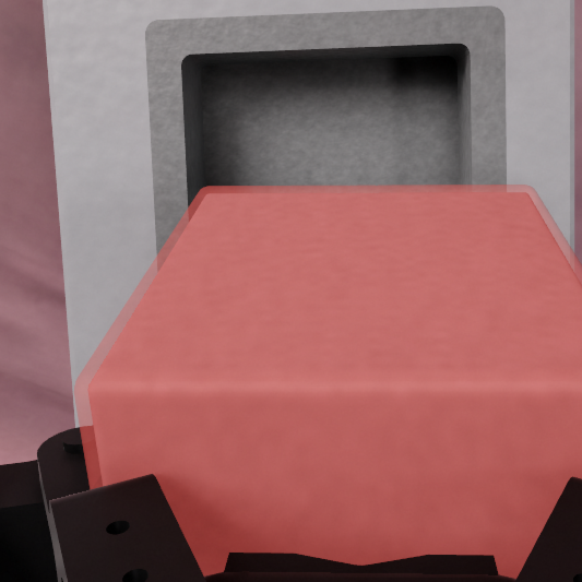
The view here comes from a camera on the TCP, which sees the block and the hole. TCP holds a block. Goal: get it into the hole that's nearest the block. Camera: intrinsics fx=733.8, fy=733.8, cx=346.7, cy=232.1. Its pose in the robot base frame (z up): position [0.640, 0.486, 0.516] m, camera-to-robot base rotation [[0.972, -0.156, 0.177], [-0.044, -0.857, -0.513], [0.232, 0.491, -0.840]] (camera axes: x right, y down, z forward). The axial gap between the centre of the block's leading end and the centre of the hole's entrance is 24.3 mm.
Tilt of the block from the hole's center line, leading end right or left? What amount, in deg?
1° right
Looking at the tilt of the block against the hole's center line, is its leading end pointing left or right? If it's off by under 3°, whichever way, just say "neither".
neither
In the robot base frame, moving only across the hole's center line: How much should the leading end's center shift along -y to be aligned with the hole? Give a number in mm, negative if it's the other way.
-26.8
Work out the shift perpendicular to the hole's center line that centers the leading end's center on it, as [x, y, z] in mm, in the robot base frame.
[-4.7, 26.8, -13.7]
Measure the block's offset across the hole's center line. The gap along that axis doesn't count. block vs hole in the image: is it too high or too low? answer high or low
low
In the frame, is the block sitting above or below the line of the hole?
Below
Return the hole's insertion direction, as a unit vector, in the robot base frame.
[0.20, -0.42, -0.89]
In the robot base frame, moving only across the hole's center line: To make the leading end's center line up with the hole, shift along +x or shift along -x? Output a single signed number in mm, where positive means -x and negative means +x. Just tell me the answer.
+4.7
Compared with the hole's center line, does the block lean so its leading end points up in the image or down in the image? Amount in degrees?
17° up
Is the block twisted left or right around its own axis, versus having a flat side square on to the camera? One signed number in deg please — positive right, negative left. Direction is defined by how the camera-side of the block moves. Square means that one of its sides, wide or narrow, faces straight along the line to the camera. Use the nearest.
0
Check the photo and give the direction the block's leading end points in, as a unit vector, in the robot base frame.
[0.25, -0.14, -0.96]
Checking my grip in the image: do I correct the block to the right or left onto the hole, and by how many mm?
Left, 9.0 mm
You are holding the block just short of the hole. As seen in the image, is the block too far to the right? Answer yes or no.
Yes
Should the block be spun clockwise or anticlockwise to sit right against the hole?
anticlockwise
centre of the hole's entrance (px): (328,194)
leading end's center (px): (364,330)
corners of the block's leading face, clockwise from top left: (196,182), (536,182), (509,457), (222,454)
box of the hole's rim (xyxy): [178, 42, 474, 338]
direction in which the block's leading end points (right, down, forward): [0.03, -0.39, 0.92]
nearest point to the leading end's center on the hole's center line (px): (324,200)
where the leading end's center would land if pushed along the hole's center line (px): (363,307)
